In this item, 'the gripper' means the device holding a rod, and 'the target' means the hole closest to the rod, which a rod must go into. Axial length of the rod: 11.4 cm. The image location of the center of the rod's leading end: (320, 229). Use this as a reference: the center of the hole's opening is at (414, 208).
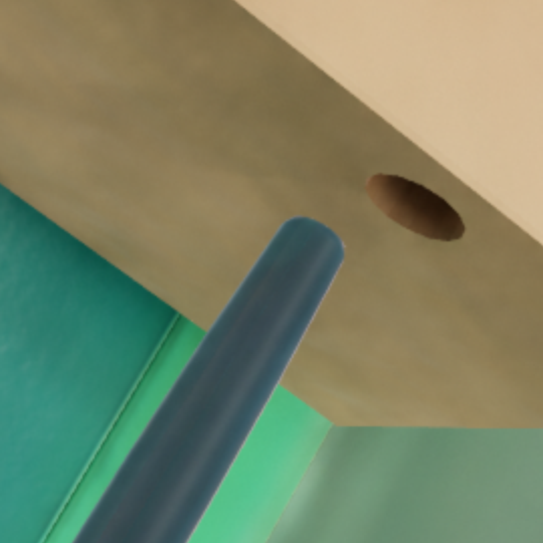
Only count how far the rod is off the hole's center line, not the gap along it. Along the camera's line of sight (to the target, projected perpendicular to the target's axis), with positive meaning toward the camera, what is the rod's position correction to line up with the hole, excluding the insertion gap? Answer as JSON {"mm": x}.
{"mm": -4.5}

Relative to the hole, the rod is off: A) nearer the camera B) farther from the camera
A

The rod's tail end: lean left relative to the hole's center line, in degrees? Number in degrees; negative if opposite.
0

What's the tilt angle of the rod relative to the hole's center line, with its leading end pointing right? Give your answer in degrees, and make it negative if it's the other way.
0

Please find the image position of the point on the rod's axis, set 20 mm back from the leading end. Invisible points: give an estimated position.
(179, 462)

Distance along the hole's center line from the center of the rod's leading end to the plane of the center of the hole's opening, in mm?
7.0 mm

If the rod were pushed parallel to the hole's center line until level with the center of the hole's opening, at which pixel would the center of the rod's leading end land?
(367, 152)

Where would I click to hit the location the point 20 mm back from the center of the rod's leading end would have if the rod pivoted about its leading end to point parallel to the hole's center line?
(177, 461)

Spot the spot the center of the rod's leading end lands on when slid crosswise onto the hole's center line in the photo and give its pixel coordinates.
(369, 282)

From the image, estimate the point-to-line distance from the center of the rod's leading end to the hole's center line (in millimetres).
6.8 mm
